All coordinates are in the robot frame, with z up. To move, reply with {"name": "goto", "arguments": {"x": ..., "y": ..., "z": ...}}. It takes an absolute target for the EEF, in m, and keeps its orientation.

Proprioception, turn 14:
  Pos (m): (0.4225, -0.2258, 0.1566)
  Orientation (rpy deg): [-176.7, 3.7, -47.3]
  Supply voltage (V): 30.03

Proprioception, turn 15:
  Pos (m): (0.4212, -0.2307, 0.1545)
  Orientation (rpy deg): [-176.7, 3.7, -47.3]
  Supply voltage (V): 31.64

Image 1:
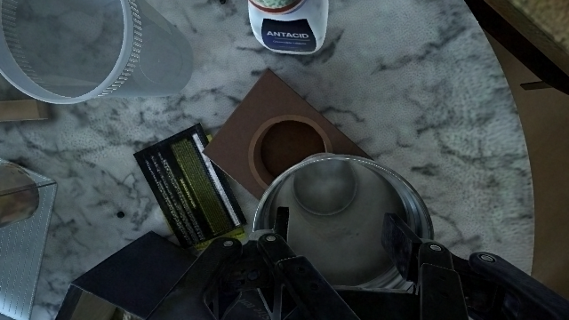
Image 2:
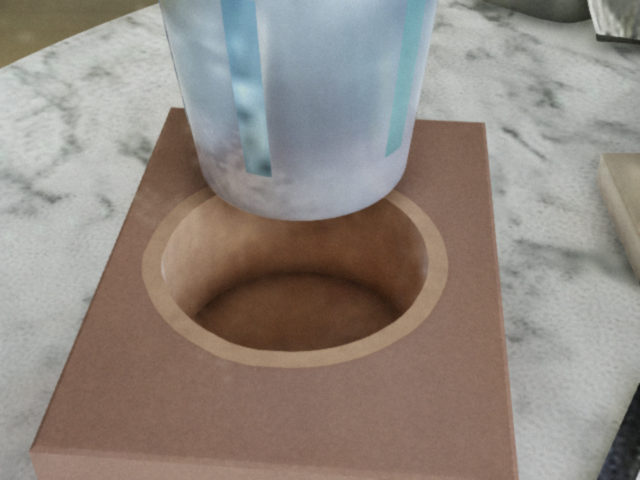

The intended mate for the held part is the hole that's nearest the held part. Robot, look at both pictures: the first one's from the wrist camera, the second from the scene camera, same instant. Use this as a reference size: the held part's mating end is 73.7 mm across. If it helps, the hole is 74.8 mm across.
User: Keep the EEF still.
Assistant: {"name": "goto", "arguments": {"x": 0.4212, "y": -0.2307, "z": 0.1545}}
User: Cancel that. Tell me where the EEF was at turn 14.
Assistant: (0.4225, -0.2258, 0.1566)
